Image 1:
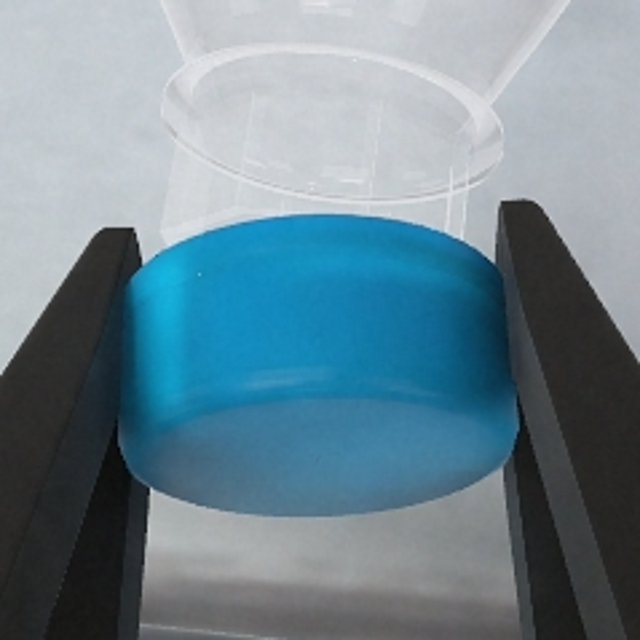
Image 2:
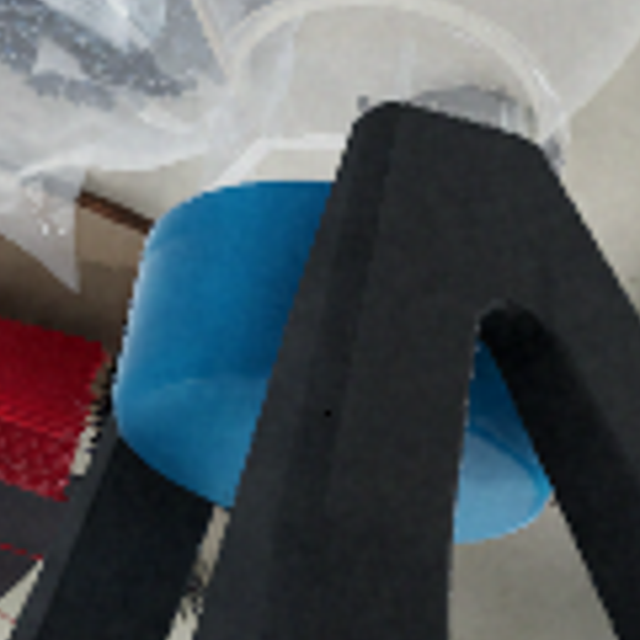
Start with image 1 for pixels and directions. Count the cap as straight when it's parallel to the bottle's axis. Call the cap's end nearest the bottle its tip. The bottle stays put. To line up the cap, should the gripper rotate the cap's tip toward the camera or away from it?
Rotate the tip 8° toward the camera.

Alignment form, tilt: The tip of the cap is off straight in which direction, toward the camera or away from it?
The tip is off straight by 8° away from the camera.

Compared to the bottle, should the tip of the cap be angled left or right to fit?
Right.
